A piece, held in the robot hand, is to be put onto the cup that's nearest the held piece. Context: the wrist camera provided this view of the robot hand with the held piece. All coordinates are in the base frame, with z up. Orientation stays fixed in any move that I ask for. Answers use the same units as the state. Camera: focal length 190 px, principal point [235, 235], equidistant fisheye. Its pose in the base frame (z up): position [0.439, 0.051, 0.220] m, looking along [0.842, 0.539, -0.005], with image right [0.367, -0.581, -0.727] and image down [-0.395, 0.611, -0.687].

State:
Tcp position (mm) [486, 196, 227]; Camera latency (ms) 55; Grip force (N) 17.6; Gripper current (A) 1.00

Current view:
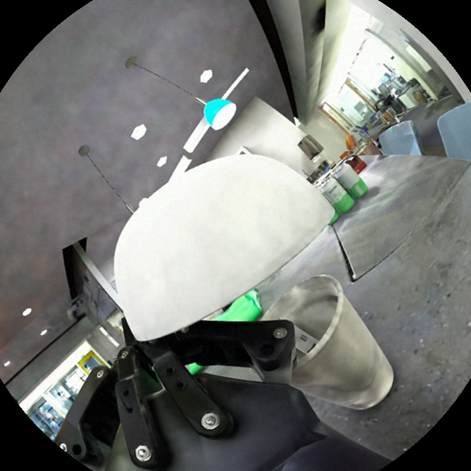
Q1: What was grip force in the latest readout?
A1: 17.6 N
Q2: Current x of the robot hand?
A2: 486
